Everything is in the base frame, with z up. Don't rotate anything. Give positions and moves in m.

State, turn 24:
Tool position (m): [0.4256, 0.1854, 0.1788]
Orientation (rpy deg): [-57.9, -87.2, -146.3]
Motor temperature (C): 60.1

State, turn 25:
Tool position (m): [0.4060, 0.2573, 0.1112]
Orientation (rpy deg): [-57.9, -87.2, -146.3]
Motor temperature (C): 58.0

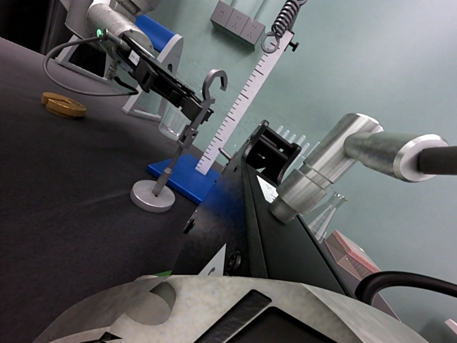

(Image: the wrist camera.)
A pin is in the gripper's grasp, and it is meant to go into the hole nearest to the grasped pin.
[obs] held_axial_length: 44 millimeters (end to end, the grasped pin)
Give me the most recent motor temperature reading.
58.0 C
